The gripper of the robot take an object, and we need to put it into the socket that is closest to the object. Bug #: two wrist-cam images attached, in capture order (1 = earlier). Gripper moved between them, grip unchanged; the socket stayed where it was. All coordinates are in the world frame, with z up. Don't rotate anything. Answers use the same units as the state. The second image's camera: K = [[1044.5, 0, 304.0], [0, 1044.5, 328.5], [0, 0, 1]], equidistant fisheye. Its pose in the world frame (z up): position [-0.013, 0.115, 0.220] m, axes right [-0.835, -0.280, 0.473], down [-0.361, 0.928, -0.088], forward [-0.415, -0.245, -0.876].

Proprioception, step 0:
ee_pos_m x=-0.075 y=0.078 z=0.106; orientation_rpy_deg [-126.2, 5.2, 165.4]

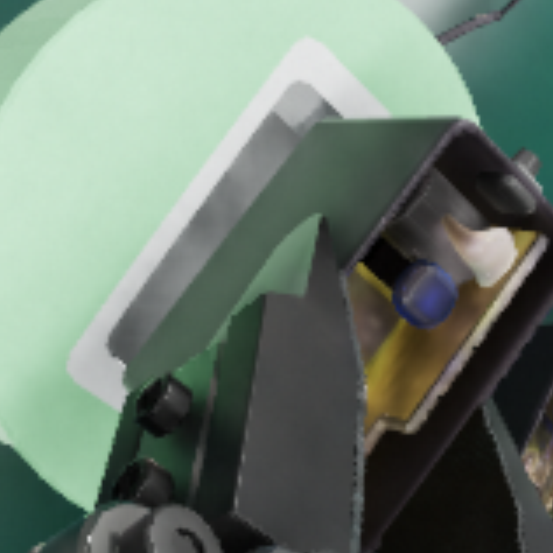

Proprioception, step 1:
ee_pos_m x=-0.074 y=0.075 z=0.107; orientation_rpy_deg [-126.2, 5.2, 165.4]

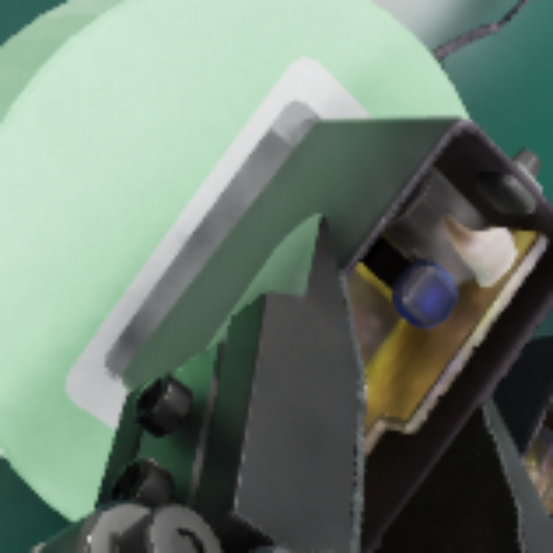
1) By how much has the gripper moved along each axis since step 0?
x=0.001 y=-0.003 z=0.001
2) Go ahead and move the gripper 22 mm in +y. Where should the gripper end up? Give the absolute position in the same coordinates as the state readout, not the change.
x=-0.074 y=0.097 z=0.107
